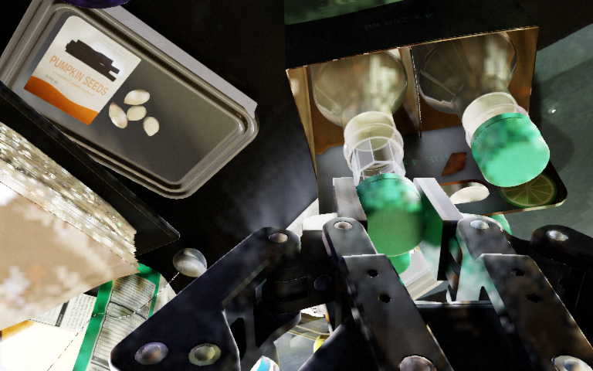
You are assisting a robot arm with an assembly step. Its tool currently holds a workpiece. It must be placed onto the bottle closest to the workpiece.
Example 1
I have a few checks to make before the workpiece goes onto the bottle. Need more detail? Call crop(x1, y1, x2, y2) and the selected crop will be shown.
crop(290, 120, 450, 280)
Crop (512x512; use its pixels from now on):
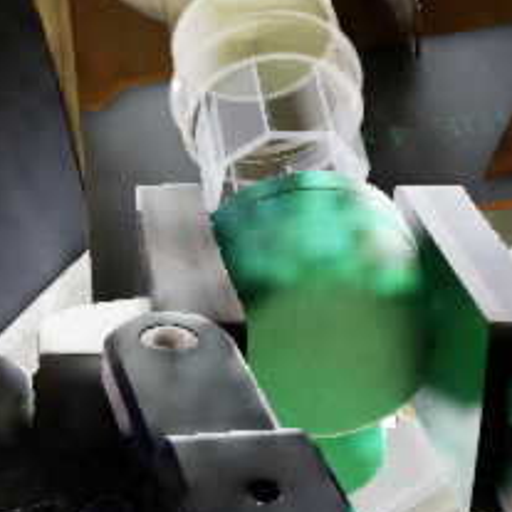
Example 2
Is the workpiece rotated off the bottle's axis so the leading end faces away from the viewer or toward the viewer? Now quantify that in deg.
Away, 8°
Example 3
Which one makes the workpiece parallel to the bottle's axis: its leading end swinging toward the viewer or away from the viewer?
Toward
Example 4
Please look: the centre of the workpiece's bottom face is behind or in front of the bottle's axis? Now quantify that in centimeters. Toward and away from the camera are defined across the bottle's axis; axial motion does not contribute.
In front, 0.5 cm
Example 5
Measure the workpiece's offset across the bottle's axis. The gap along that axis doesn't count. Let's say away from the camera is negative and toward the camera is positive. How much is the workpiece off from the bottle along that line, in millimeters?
+5 mm
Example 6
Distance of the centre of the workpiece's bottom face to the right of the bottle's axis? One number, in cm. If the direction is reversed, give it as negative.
0.0
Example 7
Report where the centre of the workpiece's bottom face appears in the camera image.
(299, 256)
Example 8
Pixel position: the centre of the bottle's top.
(287, 188)
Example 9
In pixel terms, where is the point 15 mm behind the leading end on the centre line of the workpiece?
(320, 344)
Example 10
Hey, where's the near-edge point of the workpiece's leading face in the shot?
(280, 172)
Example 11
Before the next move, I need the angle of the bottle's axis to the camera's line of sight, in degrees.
46°
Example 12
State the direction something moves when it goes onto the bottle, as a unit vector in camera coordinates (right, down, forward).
[-0.02, -0.71, 0.71]
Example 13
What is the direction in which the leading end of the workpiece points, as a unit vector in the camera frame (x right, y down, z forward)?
[0.00, -0.61, 0.79]
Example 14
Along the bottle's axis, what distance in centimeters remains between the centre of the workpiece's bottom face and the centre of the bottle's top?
1.6 cm
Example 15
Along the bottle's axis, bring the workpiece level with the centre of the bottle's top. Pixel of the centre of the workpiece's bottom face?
(278, 160)
